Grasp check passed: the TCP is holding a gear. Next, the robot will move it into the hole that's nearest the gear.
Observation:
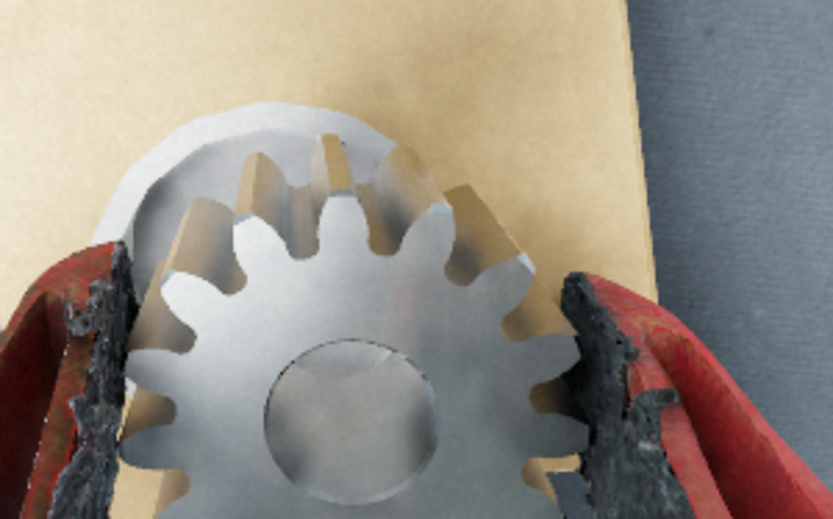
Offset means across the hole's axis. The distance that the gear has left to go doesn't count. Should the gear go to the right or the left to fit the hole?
It should go to the left.
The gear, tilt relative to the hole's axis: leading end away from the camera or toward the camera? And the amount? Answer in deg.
0°
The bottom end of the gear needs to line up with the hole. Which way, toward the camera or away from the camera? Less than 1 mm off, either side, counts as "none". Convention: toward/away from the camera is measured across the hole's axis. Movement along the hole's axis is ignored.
Away
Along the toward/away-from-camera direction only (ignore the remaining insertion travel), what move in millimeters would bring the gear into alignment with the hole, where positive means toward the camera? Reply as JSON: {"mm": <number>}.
{"mm": -4}
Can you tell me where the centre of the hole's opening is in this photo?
(277, 290)
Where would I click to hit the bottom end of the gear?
(336, 315)
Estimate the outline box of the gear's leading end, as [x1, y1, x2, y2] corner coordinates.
[154, 134, 524, 485]
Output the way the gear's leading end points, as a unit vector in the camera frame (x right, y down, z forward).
[0.05, -0.15, 0.99]
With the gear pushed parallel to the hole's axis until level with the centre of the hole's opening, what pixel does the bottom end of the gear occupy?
(329, 262)
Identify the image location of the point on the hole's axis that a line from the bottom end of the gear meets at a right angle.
(276, 347)
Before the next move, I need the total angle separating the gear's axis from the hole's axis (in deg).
0°
